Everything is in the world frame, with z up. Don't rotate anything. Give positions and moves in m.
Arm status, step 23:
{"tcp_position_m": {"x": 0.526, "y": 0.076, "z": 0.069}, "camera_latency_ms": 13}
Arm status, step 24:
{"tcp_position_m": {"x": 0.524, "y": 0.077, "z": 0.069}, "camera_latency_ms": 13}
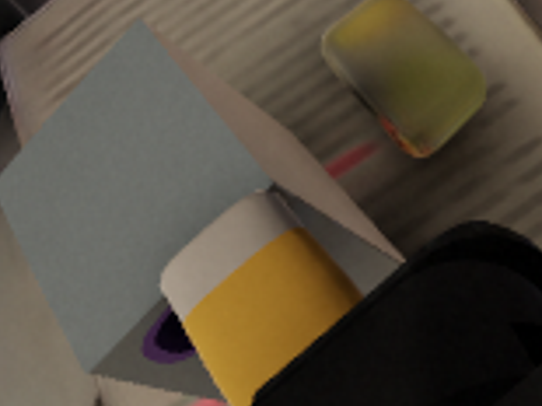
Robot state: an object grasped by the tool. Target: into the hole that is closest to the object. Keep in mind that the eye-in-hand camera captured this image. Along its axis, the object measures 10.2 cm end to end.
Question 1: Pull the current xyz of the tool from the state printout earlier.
{"x": 0.524, "y": 0.077, "z": 0.069}
